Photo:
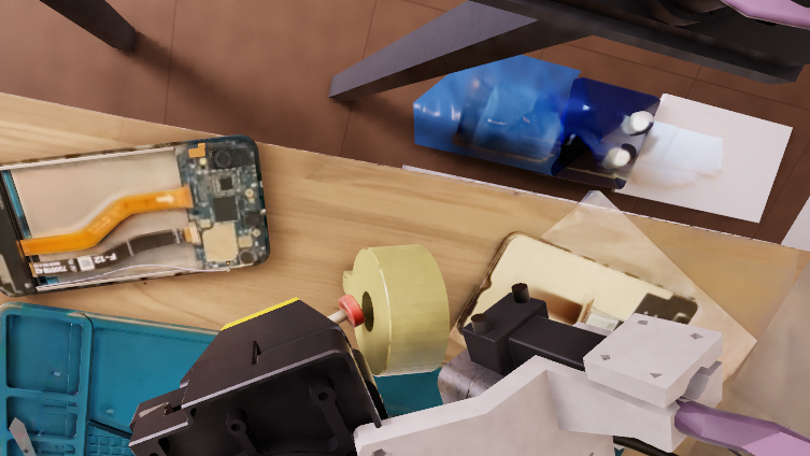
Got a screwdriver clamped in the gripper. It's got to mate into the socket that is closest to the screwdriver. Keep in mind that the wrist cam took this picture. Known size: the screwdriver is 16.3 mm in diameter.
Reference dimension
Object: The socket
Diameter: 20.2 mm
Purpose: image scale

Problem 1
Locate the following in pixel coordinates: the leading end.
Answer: (357, 307)
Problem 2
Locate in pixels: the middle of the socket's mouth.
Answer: (367, 311)
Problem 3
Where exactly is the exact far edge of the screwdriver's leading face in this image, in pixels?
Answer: (353, 307)
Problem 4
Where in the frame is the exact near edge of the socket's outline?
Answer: (373, 311)
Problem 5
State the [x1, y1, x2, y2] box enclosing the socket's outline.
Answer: [361, 291, 373, 332]
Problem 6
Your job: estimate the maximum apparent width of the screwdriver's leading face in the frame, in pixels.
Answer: 33 px
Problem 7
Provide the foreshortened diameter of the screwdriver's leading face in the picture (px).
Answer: 7 px
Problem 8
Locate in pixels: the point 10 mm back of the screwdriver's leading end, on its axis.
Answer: (339, 317)
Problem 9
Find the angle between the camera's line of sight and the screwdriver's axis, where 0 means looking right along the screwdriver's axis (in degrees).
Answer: 77°
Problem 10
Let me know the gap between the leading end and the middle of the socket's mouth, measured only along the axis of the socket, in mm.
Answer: 5.1 mm
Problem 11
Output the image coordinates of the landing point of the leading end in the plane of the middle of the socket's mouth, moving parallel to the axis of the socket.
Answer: (367, 306)
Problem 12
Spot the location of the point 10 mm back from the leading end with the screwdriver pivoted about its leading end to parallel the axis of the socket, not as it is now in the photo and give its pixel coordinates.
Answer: (337, 309)
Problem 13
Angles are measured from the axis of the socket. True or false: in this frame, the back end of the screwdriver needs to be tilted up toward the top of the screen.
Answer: True
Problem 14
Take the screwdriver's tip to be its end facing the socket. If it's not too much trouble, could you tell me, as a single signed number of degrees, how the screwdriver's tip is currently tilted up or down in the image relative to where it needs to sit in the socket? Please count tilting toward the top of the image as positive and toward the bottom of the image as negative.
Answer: +23°
